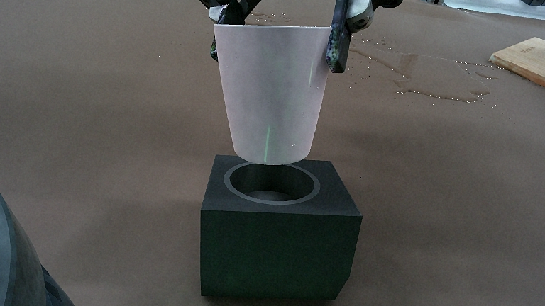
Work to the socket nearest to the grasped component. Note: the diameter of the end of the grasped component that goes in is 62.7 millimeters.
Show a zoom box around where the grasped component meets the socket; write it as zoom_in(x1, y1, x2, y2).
zoom_in(120, 0, 410, 290)
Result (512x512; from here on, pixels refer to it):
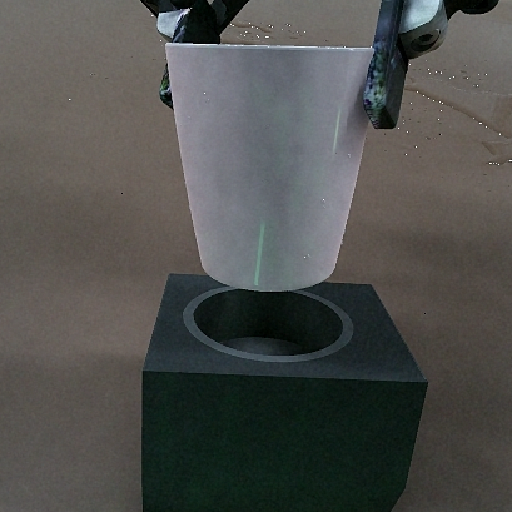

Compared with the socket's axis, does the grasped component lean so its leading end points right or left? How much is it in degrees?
Right, 4°

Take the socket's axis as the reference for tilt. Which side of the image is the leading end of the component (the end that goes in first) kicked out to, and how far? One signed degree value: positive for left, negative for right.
-4°

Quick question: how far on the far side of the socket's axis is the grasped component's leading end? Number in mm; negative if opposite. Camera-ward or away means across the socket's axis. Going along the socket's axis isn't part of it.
-4

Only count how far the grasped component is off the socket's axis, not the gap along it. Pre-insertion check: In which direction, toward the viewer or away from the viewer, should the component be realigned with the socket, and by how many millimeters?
Away from the viewer, 4 mm
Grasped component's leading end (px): (268, 267)
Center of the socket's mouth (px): (268, 317)
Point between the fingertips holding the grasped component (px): (266, 135)
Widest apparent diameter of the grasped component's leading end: 131 px
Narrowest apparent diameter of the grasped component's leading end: 48 px
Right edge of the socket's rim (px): (342, 324)
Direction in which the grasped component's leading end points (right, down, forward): [-0.02, 0.93, 0.37]
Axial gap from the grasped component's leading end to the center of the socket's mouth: 25 mm
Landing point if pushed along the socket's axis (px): (263, 321)
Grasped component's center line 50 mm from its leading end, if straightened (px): (279, 144)
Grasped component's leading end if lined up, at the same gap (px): (273, 264)
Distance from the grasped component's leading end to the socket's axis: 4 mm
